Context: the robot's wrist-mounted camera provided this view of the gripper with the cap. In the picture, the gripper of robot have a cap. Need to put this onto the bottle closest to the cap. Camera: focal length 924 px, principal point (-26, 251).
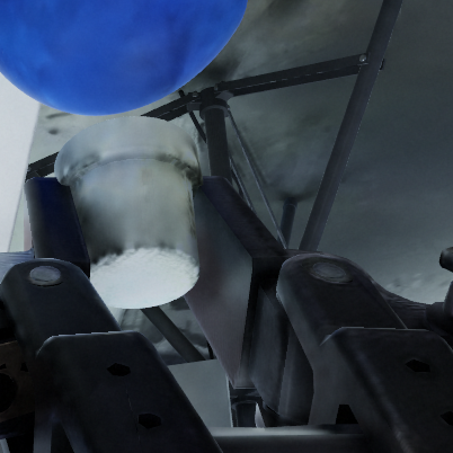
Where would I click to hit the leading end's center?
(125, 162)
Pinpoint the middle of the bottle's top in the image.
(122, 89)
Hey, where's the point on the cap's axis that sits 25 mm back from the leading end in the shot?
(140, 281)
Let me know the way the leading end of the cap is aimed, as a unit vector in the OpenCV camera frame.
[-0.01, -0.83, 0.55]
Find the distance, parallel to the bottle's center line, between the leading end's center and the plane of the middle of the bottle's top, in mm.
18 mm
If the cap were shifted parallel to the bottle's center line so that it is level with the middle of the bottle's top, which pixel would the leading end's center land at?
(120, 84)
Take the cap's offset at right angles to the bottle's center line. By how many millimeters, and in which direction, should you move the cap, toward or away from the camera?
2 mm away from the camera
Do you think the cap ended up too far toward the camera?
Yes
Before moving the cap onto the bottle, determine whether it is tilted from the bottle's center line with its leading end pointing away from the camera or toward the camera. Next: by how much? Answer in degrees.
away, 5°
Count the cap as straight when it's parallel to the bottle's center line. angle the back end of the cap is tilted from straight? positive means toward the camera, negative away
+5°
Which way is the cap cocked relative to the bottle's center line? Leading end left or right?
left
